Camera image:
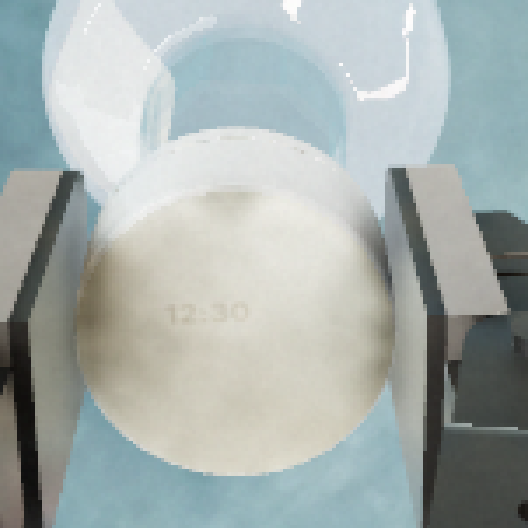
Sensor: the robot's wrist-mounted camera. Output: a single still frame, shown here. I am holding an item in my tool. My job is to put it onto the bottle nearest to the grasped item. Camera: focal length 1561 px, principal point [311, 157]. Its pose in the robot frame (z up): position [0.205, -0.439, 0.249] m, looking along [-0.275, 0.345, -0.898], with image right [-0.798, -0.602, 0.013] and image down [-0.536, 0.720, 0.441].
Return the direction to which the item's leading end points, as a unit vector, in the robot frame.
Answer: [-0.05, 0.08, -1.00]

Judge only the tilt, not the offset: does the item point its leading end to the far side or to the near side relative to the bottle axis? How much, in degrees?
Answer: 5 degrees to the far side

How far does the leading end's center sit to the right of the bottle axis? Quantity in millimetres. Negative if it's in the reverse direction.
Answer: 0

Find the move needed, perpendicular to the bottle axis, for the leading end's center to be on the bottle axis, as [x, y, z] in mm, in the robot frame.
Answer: [-0.1, 0.4, 0.0]

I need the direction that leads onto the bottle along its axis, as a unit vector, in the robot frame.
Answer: [0.00, 0.00, -1.00]
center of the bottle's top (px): [242, 176]
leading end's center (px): [238, 265]
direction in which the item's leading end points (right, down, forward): [-0.03, -0.35, 0.94]
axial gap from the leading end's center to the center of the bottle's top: 22 mm
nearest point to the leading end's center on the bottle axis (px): [236, 268]
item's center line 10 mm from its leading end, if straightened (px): [235, 315]
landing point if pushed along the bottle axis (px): [243, 174]
